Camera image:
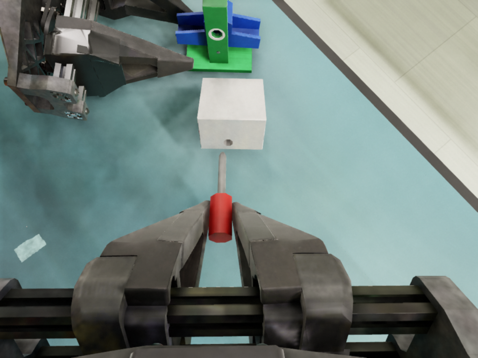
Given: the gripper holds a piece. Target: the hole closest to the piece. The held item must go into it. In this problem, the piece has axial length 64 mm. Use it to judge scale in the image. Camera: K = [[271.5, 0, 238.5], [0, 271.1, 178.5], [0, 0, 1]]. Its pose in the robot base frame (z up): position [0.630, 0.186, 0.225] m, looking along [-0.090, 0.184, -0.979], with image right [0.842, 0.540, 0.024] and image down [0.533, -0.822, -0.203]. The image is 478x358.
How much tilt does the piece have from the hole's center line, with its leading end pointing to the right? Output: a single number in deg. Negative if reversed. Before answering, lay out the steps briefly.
Leading end at [222, 152]
50 mm back along its center line: [220, 215]
If it were straight, that would be at [219, 216]
The difference has a component of 1.4 px to the right
At about 1.71 px/mm, that's 1.4 / 1.71 = 0.8 mm
Its tail end leans asin(0.8 / 50) = 1° that way, so its leading end points to the left
=> -1
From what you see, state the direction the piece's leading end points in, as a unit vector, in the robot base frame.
[-0.49, 0.76, -0.43]
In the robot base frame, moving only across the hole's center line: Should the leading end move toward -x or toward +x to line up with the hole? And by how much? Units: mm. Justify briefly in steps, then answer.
Move to the right ≈ 3.5 mm, along [0.86, 0.51, -0.04]
Move further from the camera ≈ -2.9 mm, along [0.19, -0.38, -0.91]
x: 3.5 × 0.86 + -2.9 × 0.19 = 2.5 mm
=> 2.5 mm +x
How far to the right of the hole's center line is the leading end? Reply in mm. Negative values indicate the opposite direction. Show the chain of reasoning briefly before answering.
Leading end at [222, 152], hole at [228, 142]
Gap along the axis ≈ 7.2 mm
Pushed straight in, it lands at [223, 145]
Its miss has a component of 5.0 px to the left
Scale that way ≈ 1.41 px/mm
Offset = 5.0 / 1.41 = 3.5 mm
=> -3.5
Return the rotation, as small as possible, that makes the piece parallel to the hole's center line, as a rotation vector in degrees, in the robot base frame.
[1, 0, -1]
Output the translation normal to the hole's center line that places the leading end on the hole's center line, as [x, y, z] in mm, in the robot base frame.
[2.5, 2.9, 2.5]
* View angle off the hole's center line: 46°
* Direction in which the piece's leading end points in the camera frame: [-0.02, -0.80, 0.60]
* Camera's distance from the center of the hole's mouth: 19.3 cm
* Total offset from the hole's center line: 4.6 mm
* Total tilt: 1°
